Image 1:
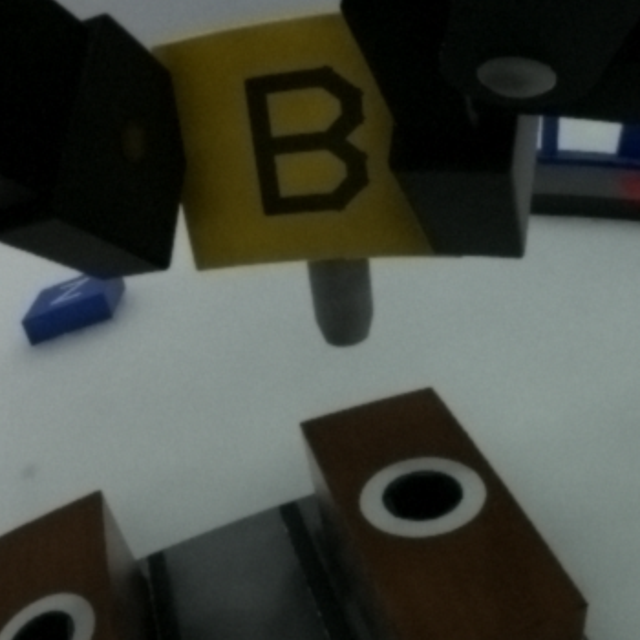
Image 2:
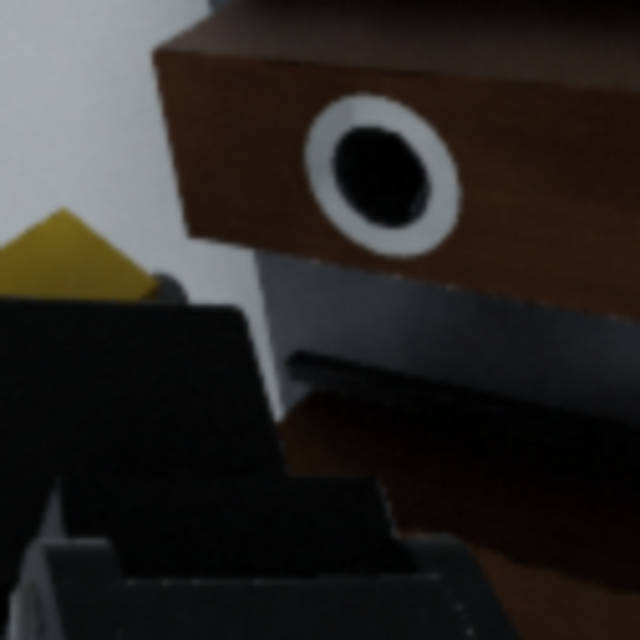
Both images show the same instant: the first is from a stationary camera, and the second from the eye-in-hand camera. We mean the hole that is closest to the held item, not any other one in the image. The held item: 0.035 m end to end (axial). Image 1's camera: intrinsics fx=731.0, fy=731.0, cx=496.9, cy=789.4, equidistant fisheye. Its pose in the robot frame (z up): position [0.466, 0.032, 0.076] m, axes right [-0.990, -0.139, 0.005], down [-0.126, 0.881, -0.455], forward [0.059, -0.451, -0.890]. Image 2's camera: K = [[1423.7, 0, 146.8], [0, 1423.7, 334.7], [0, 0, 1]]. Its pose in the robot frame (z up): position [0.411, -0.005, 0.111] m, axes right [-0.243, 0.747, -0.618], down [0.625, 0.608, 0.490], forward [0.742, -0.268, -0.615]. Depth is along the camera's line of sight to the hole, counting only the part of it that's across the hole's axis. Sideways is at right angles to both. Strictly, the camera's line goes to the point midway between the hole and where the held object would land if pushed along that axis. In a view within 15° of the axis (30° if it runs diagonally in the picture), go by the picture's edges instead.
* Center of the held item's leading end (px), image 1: (347, 338)
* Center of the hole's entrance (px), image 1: (422, 495)
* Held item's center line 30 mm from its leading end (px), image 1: (317, 63)
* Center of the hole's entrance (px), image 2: (380, 177)
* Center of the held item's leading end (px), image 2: (169, 296)
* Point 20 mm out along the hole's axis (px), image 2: (234, 296)
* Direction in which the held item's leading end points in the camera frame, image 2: [0.63, -0.47, 0.62]
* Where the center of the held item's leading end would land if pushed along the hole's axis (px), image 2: (288, 204)
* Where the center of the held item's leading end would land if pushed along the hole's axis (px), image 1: (365, 458)

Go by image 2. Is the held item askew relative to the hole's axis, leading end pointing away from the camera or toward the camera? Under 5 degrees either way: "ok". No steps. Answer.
ok

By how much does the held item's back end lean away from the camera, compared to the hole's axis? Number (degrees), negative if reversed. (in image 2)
0

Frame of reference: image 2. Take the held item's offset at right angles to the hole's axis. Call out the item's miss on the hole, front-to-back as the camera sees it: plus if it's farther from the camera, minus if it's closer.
+9.8 mm

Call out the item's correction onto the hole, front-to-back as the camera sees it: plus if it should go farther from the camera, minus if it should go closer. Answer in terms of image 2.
-9.8 mm

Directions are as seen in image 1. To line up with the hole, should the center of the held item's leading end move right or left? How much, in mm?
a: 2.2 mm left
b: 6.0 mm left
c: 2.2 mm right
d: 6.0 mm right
d

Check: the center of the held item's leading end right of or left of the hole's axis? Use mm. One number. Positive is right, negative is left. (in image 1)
-6.0
